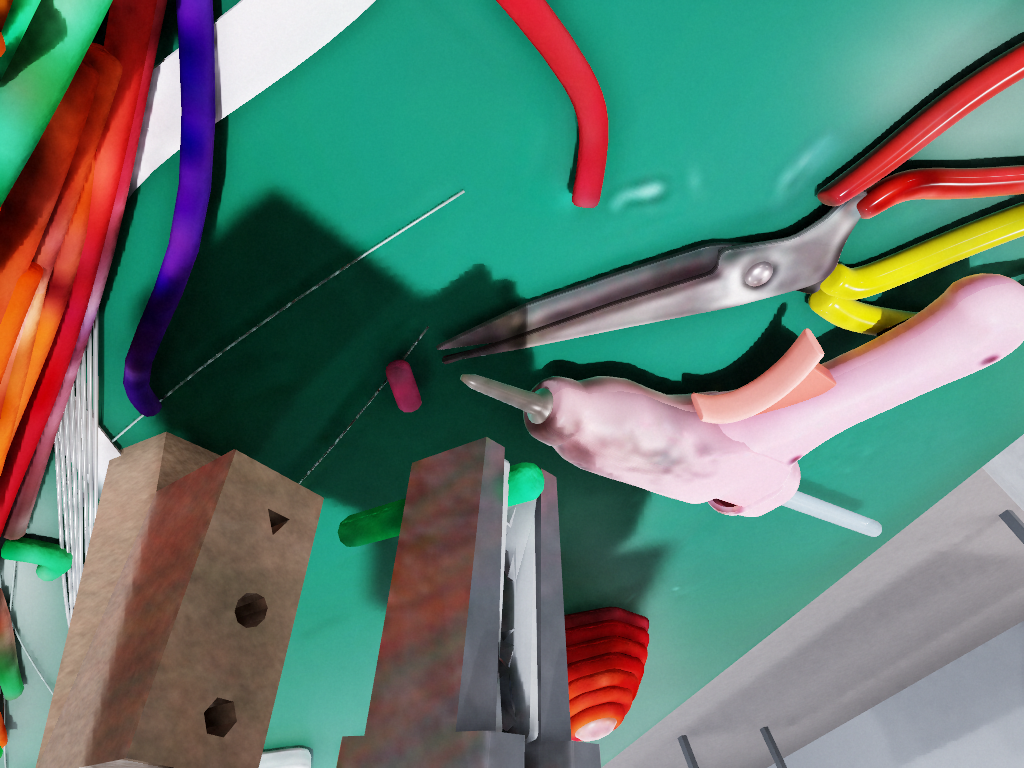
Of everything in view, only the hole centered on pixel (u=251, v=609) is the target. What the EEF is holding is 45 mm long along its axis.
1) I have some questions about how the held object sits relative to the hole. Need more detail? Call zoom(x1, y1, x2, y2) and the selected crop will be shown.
zoom(150, 440, 460, 750)
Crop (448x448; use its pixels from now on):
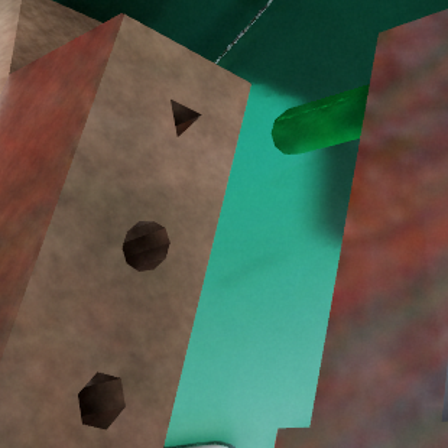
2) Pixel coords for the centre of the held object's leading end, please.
(285, 133)
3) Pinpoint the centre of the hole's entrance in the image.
(146, 245)
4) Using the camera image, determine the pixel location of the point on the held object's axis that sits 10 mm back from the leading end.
(336, 119)
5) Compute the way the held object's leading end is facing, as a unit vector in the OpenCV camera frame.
[-0.79, 0.31, 0.54]
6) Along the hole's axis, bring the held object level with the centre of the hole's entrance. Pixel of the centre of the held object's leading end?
(161, 182)
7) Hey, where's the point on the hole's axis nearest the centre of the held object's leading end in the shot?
(274, 201)
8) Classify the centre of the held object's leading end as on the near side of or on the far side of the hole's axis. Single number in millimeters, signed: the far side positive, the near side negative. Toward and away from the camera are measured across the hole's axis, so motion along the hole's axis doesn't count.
5
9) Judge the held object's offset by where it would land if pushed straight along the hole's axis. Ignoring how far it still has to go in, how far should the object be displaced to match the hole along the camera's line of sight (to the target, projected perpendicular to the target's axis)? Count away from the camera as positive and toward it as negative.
-5 mm
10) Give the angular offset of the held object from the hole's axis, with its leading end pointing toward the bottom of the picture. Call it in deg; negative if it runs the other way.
-4
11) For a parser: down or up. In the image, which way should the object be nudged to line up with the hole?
down
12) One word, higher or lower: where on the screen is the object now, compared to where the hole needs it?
higher
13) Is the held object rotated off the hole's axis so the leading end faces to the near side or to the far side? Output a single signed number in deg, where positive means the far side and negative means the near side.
3
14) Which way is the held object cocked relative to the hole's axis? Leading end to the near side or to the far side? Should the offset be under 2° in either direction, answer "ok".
far side
